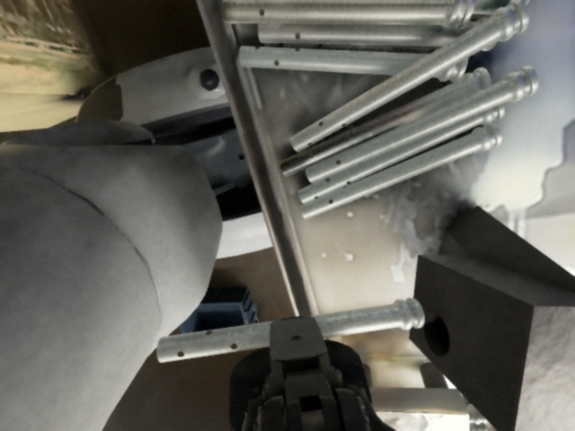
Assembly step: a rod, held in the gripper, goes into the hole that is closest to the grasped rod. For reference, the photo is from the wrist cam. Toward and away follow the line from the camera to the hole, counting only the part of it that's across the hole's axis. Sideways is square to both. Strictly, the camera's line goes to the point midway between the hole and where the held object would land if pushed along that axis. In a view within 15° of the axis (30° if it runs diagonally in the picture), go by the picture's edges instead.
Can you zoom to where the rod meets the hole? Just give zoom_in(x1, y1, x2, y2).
zoom_in(290, 200, 480, 390)
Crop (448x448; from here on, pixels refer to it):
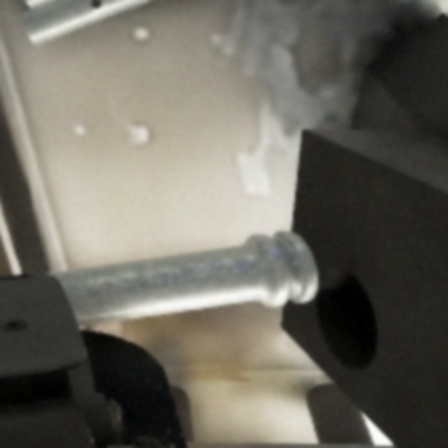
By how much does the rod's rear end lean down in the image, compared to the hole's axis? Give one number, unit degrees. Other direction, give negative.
+8
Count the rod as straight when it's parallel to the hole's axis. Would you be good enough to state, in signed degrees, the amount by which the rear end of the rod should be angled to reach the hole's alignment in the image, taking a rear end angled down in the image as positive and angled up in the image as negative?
-8°
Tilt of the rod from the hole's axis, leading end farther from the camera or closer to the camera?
Closer
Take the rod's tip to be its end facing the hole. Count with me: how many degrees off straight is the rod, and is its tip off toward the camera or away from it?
5 degrees, toward the camera.
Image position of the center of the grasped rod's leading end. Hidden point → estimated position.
x=300, y=264
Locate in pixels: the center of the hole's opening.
x=344, y=317
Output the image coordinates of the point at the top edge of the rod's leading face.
x=290, y=229
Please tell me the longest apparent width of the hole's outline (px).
105
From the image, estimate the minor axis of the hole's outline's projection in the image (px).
55
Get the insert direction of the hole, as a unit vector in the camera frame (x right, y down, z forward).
[0.99, 0.04, 0.10]
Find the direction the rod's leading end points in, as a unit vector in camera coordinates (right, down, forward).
[0.99, -0.12, 0.07]
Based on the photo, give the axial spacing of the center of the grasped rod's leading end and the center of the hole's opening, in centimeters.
0.91
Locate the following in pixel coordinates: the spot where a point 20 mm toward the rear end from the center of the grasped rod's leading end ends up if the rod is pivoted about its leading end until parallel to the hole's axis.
x=211, y=264
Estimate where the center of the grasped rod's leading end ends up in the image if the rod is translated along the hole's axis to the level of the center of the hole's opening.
x=340, y=265
